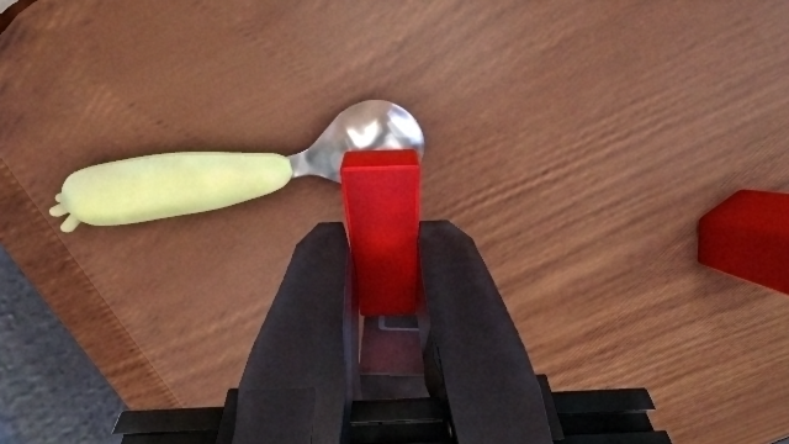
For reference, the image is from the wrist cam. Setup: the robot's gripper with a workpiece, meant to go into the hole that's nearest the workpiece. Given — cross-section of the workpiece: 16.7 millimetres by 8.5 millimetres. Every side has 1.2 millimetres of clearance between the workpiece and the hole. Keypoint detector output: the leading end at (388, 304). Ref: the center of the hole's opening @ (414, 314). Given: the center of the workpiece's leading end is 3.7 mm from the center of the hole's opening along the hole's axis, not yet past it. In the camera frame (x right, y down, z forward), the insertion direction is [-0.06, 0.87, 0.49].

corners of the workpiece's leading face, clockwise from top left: (361, 294), (414, 293), (416, 315), (359, 317)
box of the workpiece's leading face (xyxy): [359, 293, 416, 317]
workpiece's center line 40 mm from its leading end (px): (382, 192)
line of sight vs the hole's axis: 44 degrees
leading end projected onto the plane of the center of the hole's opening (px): (387, 313)
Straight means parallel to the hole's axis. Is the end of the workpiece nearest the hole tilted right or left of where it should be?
right
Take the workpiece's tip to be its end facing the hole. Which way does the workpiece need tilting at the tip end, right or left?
Left
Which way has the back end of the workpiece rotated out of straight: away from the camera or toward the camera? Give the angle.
Toward the camera, 8°
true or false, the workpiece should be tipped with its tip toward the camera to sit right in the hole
true
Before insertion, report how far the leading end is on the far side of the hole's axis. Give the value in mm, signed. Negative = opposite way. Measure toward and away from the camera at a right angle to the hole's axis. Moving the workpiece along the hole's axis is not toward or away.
-1
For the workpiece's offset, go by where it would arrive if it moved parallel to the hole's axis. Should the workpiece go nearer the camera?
No
